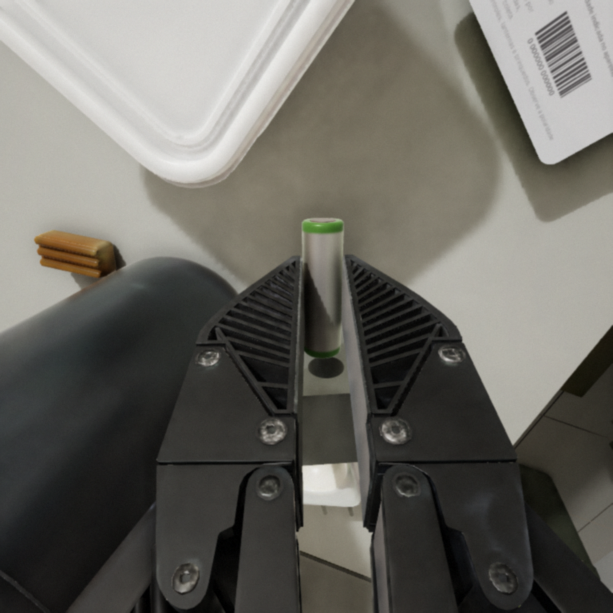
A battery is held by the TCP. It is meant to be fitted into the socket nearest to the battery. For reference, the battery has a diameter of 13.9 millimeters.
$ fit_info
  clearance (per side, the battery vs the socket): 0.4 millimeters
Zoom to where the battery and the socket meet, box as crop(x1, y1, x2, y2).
crop(250, 230, 470, 450)
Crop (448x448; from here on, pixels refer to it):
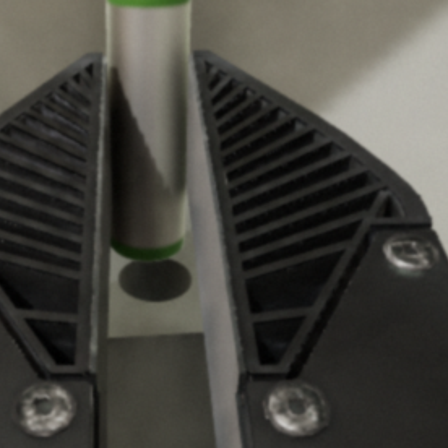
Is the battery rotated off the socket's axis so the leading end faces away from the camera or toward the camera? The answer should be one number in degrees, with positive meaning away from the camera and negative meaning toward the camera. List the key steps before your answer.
If it were straight, the battery would be seen about 55° from end-on
It's seen about 61° from end-on
Its tail end leans 61 - 55 = 6° away from the camera, so its leading end points toward the camera
Answer: -6
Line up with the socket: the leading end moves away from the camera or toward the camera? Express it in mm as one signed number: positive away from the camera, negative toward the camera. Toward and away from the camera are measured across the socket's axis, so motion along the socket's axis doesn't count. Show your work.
Leading end at (146, 250), socket at (154, 278)
Gap along the axis ≈ 10.1 mm
Pushed straight in, it lands at (146, 293)
Its miss has a component of 14.9 px toward the camera
Scale that way ≈ 3.13 px/mm
Offset = 14.9 / 3.13 = 4.8 mm
Answer: 4.8
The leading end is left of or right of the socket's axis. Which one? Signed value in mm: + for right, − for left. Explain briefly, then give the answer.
Leading end at (146, 250), socket at (154, 278)
Gap along the axis ≈ 10.1 mm
Pushed straight in, it lands at (146, 293)
Its miss has a component of 8.1 px left
Scale that way ≈ 5.07 px/mm
Offset = 8.1 / 5.07 = 1.6 mm
Answer: -1.6
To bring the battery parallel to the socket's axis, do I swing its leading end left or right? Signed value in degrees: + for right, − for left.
0
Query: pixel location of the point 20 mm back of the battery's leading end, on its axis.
(147, 151)
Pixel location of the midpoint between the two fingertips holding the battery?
(148, 121)
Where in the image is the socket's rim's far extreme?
(154, 256)
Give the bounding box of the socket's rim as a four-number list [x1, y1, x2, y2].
[118, 256, 191, 302]
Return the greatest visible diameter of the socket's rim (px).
74
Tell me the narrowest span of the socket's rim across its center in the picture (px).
45
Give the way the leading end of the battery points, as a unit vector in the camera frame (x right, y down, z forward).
[0.01, 0.93, 0.37]
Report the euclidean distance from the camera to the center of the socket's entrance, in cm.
15.0 cm
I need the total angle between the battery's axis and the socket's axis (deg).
6
